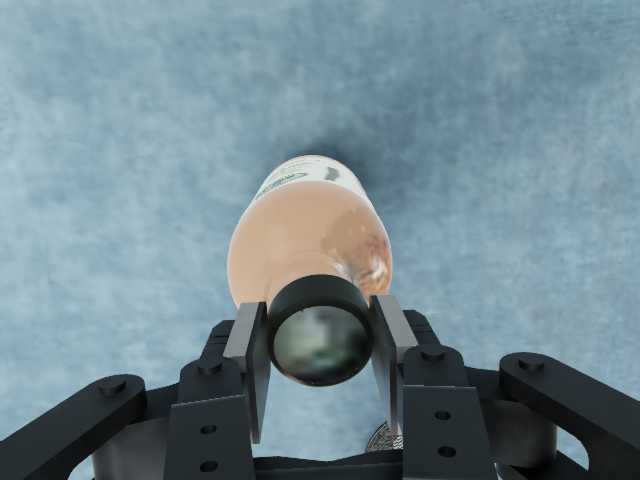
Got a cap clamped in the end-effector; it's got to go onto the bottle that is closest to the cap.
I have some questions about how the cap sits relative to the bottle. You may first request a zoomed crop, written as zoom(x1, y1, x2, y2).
zoom(230, 220, 430, 420)
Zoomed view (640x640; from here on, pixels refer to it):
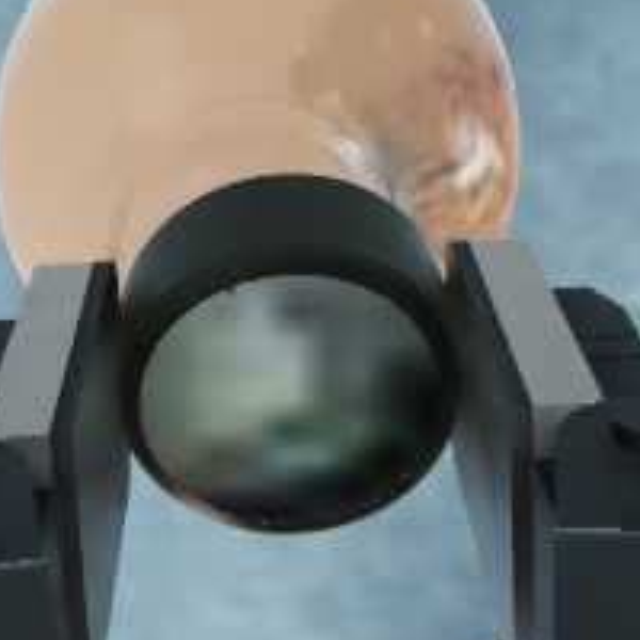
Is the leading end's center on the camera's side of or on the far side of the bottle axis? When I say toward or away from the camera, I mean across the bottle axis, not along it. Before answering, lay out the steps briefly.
Leading end at (285, 310), bottle at (252, 286)
Gap along the axis ≈ 8.0 mm
Pushed straight on, it lands at (284, 279)
Its miss has a component of 7.0 px towards the camera
Scale that way ≈ 9.79 px/mm
Offset = 7.0 / 9.79 = 0.7 mm
Answer: camera's side
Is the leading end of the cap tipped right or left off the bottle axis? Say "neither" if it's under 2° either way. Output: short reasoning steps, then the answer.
Leading end at (285, 310)
10 mm back along its center line: (286, 372)
If it were straight, that would be at (285, 352)
The difference has a component of 1.0 px right
At about 11.51 px/mm, that's 1.0 / 11.51 = 0.1 mm
Its tail end leans asin(0.1 / 10) = 1° that way, so its leading end points left
Answer: neither
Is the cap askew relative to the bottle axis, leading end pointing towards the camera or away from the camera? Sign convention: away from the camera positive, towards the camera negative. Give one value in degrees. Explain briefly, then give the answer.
Leading end at (285, 310)
10 mm back along its center line: (286, 372)
If it were straight, that would be at (285, 352)
The difference has a component of 21.6 px away from the camera
At about 10.76 px/mm, that's 21.6 / 10.76 = 2.0 mm
Its tail end leans asin(2.0 / 10) = 12° that way, so its leading end points towards the camera
Answer: -12
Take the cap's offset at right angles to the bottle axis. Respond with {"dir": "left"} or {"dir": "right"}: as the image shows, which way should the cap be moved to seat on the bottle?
{"dir": "left"}
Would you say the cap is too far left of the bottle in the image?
No
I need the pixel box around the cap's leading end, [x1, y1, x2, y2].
[121, 167, 445, 443]
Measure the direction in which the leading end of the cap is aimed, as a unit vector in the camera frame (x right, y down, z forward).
[-0.01, -0.42, 0.91]
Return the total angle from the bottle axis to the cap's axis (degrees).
12
